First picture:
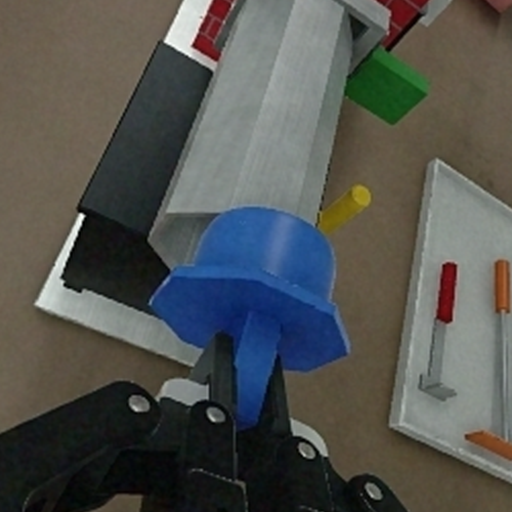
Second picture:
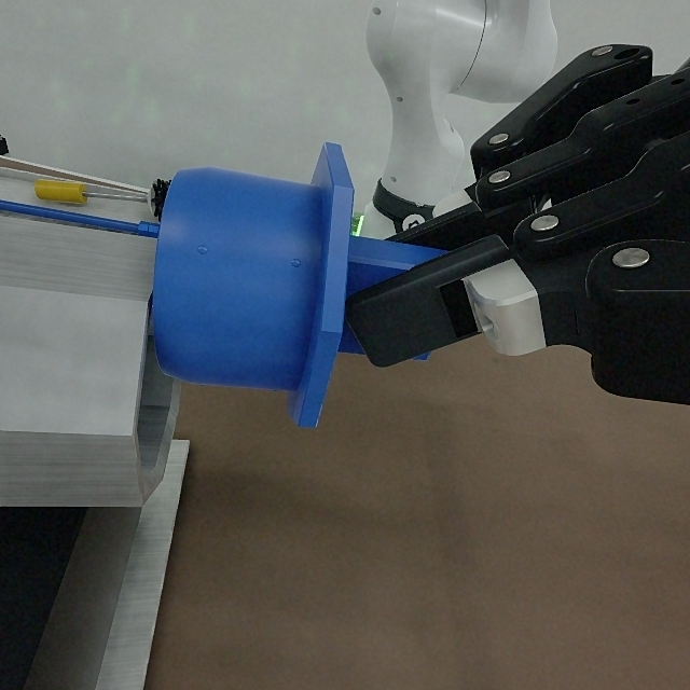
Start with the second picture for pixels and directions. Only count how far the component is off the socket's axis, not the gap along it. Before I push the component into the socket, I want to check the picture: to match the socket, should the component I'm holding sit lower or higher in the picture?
lower
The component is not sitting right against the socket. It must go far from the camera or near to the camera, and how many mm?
Far from the camera, by 7.6 mm.
